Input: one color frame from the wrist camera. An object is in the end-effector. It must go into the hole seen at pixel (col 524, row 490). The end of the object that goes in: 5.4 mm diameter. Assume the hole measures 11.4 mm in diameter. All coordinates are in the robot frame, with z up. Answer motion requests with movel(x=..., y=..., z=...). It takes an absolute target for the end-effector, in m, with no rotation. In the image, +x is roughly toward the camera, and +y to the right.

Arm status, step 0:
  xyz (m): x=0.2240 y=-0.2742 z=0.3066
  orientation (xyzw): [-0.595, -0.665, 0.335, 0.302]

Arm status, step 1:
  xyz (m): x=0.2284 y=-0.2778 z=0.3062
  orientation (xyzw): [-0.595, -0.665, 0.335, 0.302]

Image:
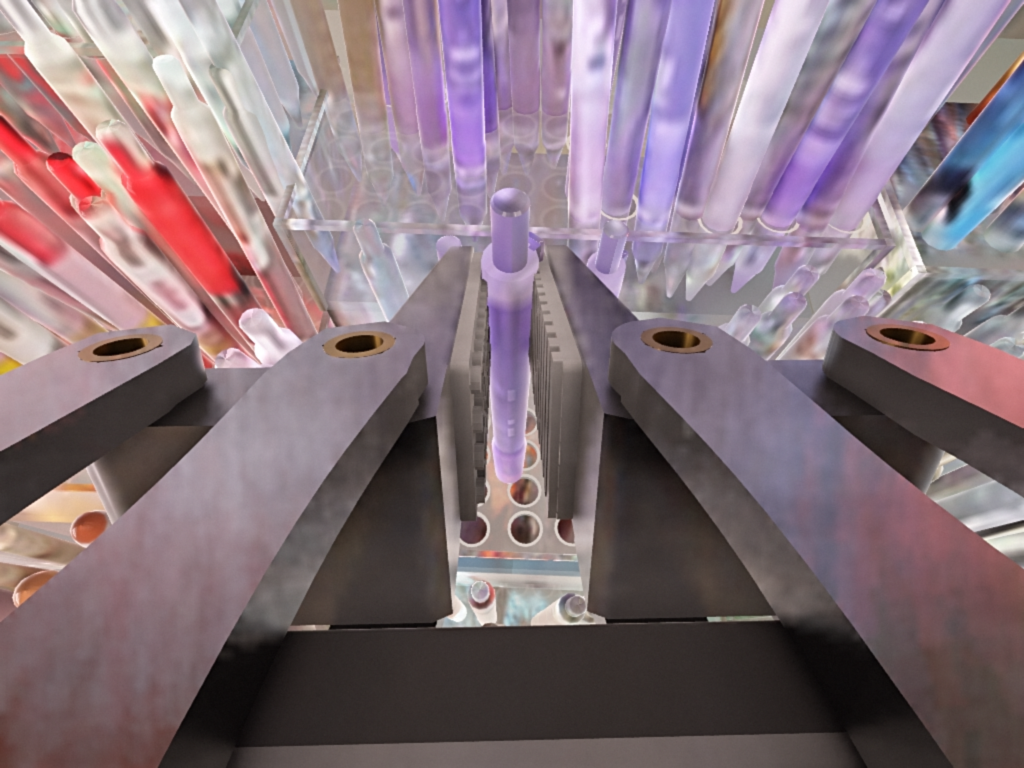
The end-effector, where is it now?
x=0.2284 y=-0.2778 z=0.3062

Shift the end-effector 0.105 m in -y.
movel(x=0.2284, y=-0.3828, z=0.3062)
